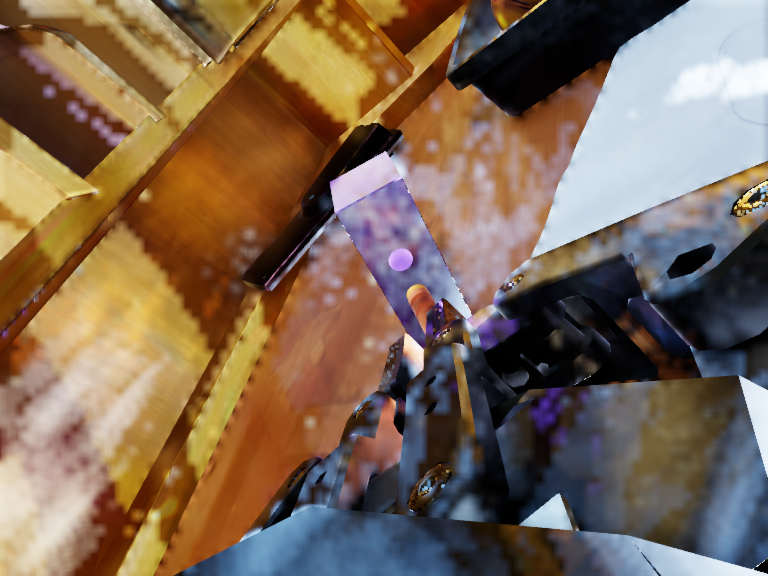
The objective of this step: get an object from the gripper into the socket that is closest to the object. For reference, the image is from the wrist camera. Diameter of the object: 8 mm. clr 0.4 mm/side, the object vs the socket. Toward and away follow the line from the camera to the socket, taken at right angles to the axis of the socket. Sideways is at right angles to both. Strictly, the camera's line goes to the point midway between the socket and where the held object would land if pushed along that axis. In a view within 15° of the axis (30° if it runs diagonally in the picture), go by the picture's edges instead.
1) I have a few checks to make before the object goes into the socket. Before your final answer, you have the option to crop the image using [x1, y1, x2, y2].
[340, 220, 460, 340]
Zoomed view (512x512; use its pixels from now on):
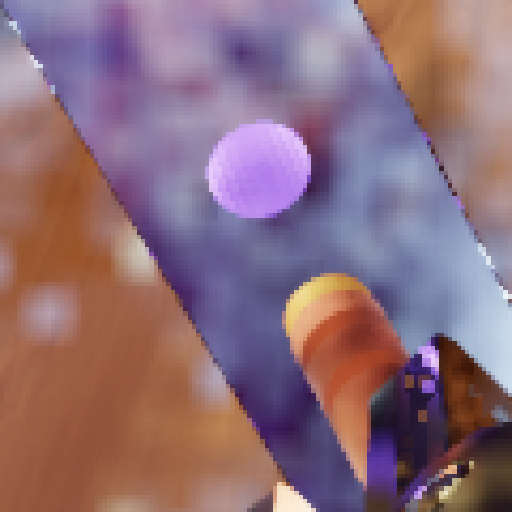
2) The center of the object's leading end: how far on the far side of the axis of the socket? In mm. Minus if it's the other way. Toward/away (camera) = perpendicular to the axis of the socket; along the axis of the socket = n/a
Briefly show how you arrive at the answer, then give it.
Leading end at (327, 311), socket at (259, 170)
Gap along the axis ≈ 13.6 mm
Pushed straight in, it lands at (297, 240)
Its miss has a component of 79.0 px farther from the camera
Scale that way ≈ 10.3 px/mm
Offset = 79.0 / 10.3 = 7.7 mm
=> 7.7
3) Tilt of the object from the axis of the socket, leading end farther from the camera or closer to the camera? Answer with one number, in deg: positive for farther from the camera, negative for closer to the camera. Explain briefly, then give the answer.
Leading end at (327, 311)
10 mm back along its center line: (364, 379)
If it were straight, that would be at (351, 370)
The difference has a component of 13.6 px farther from the camera
At about 10.89 px/mm, that's 13.6 / 10.89 = 1.2 mm
Its rear end leans asin(1.2 / 10) = 7° that way, so its leading end points closer to the camera
=> -7
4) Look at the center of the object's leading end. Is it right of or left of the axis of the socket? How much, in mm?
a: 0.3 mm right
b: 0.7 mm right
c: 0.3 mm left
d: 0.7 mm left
b
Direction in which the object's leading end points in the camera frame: [-0.24, -0.52, 0.82]
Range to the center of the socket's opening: 19.6 cm
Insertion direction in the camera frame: [-0.14, -0.45, 0.88]
